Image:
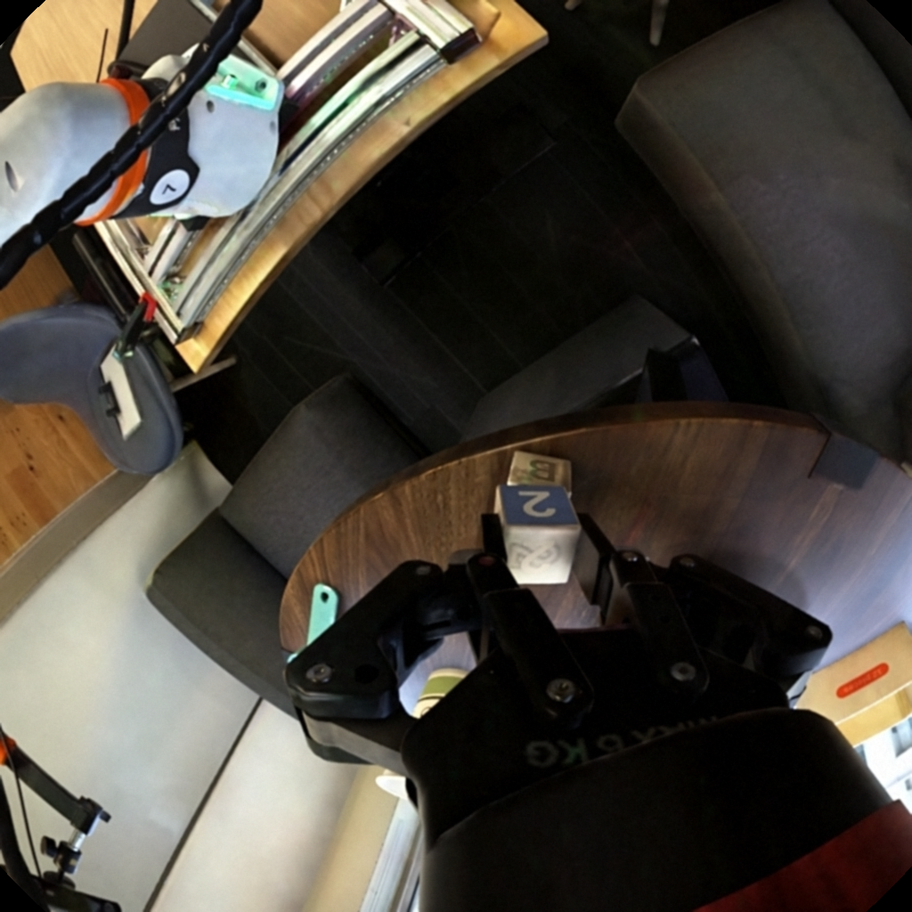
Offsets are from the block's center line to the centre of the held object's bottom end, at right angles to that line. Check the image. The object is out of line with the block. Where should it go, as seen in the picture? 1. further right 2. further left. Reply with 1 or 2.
1
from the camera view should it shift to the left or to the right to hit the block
to the right
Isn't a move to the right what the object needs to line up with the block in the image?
Yes
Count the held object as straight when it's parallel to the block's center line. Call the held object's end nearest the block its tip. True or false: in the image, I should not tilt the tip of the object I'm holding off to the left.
True
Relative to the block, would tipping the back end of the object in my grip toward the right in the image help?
No
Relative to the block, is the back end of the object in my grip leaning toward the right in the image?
Yes
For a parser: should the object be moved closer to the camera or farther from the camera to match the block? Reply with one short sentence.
It should be moved farther from the camera.
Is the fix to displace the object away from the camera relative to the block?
Yes
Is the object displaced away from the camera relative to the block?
No
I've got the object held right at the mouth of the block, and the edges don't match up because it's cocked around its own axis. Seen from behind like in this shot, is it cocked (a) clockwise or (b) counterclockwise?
b
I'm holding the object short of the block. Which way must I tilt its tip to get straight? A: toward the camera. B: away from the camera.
A
